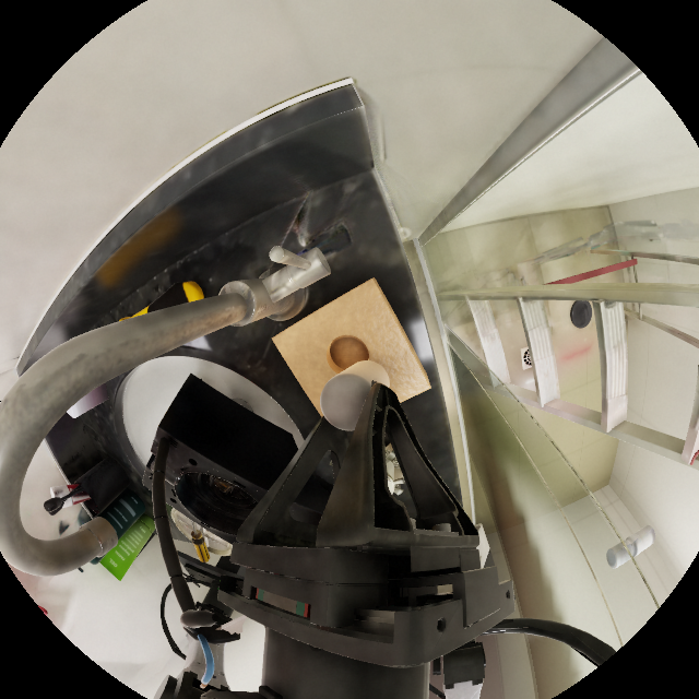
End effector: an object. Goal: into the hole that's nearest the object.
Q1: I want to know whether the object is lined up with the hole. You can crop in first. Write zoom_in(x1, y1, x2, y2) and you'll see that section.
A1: zoom_in(260, 310, 430, 480)
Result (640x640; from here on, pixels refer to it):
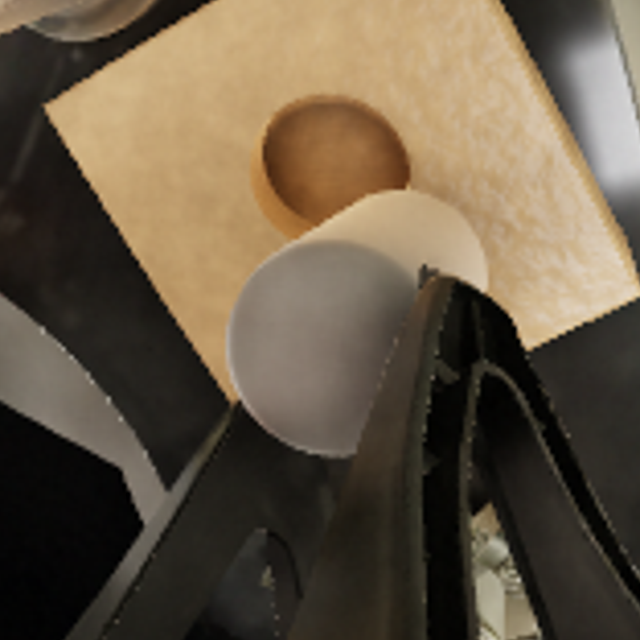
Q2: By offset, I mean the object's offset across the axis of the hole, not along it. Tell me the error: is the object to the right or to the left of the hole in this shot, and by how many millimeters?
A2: To the right, 18.2 millimeters
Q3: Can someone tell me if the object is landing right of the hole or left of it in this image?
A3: It's landing right of it.
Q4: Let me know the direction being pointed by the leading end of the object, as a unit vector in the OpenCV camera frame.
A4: [0.26, -0.09, 0.96]
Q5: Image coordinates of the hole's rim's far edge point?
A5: (306, 246)
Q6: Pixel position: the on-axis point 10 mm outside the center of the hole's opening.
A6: (320, 191)
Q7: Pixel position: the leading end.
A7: (404, 272)
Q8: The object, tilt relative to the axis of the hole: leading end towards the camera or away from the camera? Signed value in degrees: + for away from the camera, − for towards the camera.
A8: 7
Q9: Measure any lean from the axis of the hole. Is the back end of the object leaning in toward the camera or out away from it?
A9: toward
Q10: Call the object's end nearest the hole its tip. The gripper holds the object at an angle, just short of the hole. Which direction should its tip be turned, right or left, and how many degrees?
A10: Left, 10 degrees
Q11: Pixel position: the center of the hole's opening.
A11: (328, 174)
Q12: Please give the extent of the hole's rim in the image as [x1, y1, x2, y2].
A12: [249, 94, 410, 250]
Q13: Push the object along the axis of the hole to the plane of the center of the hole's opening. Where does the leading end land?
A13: (411, 239)
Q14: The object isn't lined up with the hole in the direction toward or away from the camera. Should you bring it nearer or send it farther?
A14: Nearer
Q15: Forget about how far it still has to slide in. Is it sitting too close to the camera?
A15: No
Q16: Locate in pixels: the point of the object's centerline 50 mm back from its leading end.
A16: (328, 354)
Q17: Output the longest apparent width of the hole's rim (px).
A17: 163 px
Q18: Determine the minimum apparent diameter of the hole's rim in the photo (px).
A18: 154 px
